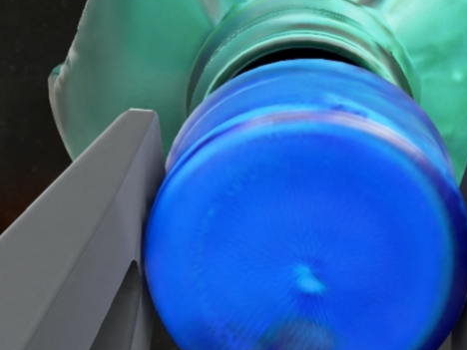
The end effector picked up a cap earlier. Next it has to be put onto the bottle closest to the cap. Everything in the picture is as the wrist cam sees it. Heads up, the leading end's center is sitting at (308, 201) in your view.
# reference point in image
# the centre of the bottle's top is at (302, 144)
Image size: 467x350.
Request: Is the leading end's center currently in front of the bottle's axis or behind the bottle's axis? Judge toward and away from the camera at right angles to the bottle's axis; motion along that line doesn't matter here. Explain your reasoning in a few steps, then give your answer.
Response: Leading end at (308, 201), bottle at (302, 144)
Gap along the axis ≈ 5.5 mm
Pushed straight on, it lands at (308, 186)
Its miss has a component of 42.3 px away from the viewer
Scale that way ≈ 7.55 px/mm
Offset = 42.3 / 7.55 = 5.6 mm
Answer: behind

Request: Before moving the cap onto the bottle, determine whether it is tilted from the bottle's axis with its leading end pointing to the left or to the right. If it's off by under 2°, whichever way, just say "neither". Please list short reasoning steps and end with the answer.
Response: Leading end at (308, 201)
20 mm back along its center line: (309, 270)
If it were straight, that would be at (310, 270)
The difference has a component of 1.0 px to the left
At about 10.43 px/mm, that's 1.0 / 10.43 = 0.1 mm
Its back end leans asin(0.1 / 20) = 0° that way
Answer: neither
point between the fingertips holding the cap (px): (314, 159)
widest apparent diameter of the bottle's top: 218 px
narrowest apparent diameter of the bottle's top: 208 px
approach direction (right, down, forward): [0.00, -0.32, 0.95]
